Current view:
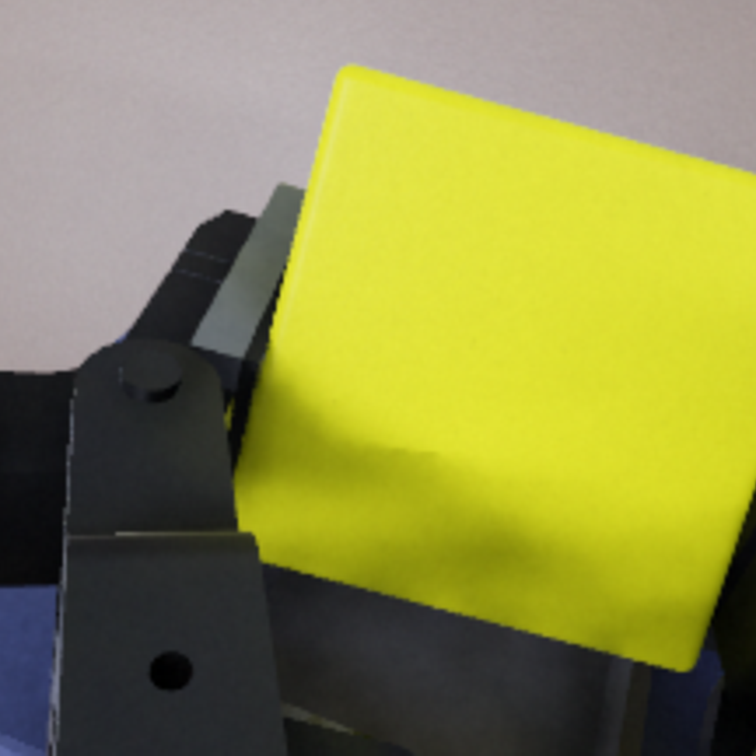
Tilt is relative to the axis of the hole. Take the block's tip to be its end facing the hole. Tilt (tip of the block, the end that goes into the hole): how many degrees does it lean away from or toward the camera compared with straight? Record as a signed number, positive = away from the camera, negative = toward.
-22°
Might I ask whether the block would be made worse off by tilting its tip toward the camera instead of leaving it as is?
Yes
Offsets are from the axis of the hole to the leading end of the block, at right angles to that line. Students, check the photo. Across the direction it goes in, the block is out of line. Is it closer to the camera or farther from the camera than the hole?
Closer
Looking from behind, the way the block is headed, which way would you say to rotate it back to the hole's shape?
Clockwise.
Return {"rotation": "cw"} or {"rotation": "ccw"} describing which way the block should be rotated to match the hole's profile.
{"rotation": "cw"}
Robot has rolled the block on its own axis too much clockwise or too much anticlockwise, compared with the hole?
anticlockwise
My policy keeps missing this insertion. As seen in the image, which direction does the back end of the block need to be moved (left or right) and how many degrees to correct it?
Left, 5 degrees
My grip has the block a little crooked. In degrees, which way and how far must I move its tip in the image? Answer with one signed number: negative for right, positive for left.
-5°
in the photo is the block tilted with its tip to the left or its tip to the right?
left
